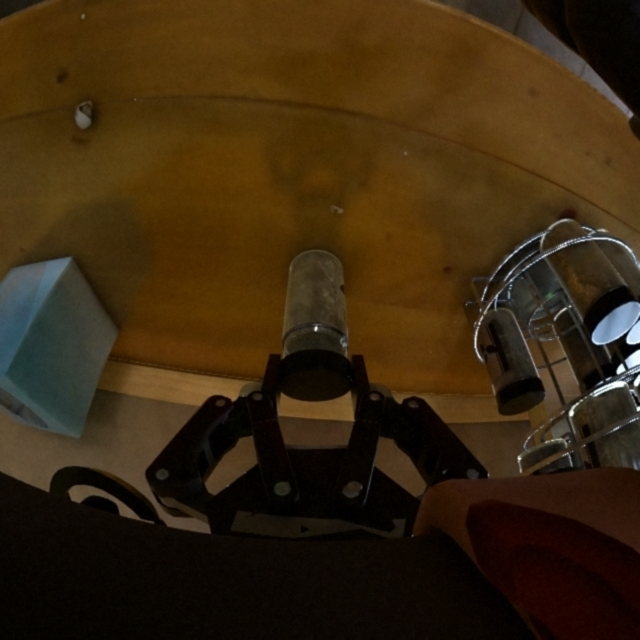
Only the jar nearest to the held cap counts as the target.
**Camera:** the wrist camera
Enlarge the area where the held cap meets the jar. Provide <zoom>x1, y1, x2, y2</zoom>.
<zoom>270, 280, 380, 390</zoom>
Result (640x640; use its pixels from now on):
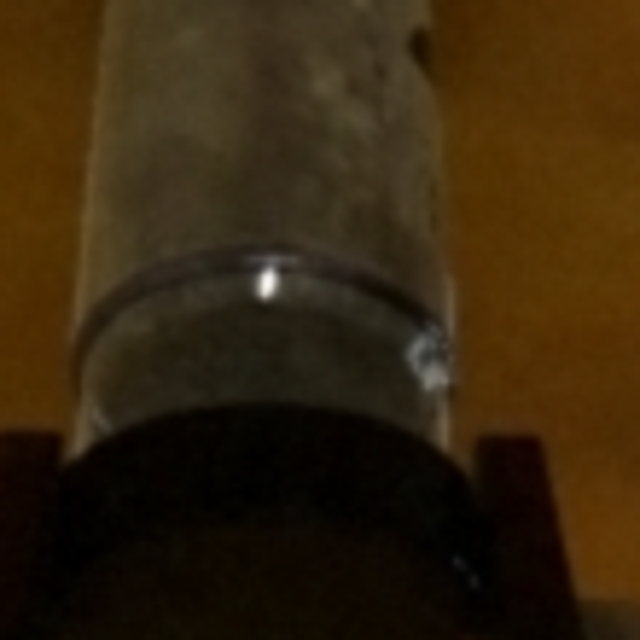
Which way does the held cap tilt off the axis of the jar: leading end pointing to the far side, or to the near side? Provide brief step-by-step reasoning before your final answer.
If it were straight, the held cap would be seen about 57° from end-on
It's seen about 61° from end-on
Its tail end leans 61 - 57 = 4° to the far side, so its leading end points to the near side
Answer: Near side
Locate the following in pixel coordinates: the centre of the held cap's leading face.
(261, 516)
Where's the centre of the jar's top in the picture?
(261, 468)
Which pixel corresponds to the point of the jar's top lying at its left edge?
(74, 465)
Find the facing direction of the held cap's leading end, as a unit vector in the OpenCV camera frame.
[-0.02, -0.79, 0.61]
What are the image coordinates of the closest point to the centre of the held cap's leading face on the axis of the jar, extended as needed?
(261, 528)
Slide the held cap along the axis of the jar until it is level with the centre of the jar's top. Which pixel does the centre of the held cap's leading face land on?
(262, 456)
